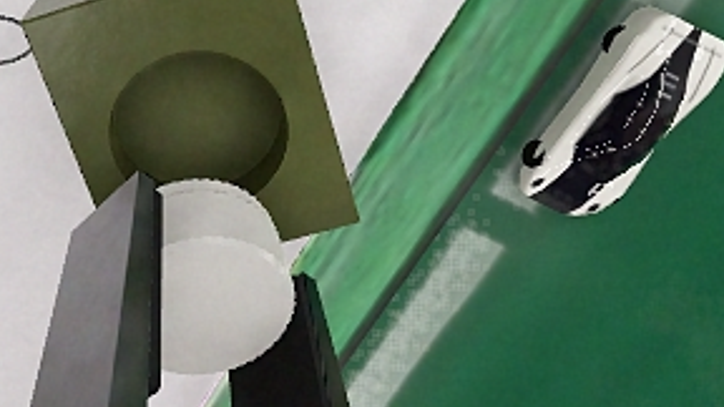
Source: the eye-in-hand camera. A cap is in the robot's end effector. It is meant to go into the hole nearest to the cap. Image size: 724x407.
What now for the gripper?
Swing the cap's back end 5.1 degrees left and 7.1 degrees to the near side, pivoting on its leading end. Shift the cap 3 mm right and 23 mm to the near side. Then push it straight in.
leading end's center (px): (192, 246)
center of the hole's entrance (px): (198, 134)
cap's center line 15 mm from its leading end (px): (201, 299)
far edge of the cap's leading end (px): (195, 307)
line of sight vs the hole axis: 27.9 degrees
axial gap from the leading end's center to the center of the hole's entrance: 10 mm
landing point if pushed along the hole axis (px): (191, 219)
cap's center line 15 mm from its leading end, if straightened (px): (195, 292)
